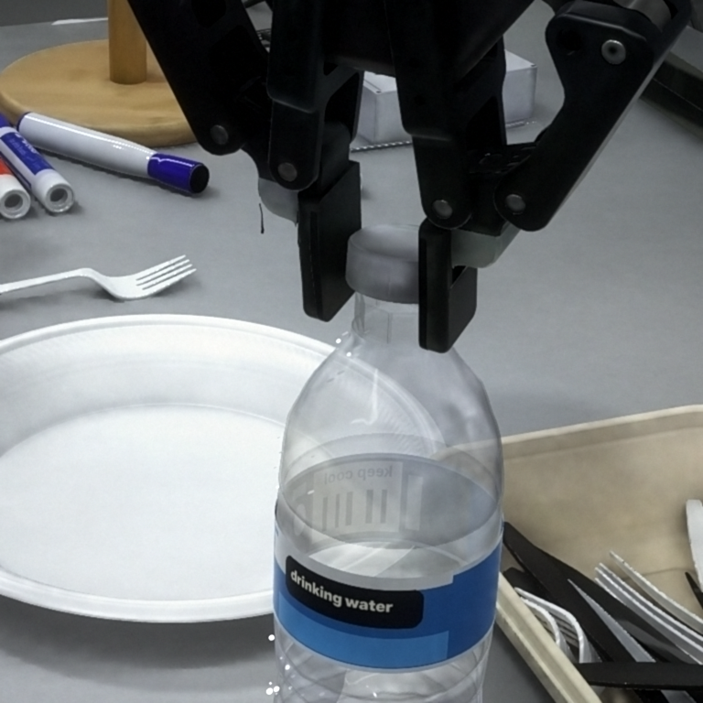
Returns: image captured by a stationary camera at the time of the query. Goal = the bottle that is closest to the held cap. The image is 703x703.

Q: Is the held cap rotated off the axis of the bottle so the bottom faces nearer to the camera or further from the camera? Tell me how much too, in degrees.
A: 6 degrees nearer
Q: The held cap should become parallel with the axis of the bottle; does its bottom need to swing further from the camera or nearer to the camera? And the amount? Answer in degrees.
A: 6 degrees further
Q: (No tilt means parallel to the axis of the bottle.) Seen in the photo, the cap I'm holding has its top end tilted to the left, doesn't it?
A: No
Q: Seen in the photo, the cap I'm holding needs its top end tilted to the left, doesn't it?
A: Yes
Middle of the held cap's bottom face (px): (402, 285)
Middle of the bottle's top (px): (401, 295)
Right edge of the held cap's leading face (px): (460, 290)
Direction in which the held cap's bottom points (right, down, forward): [-0.08, 0.92, 0.38]
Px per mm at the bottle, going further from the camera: 1.7
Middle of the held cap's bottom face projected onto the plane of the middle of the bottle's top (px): (402, 295)
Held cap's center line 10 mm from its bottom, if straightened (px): (404, 249)
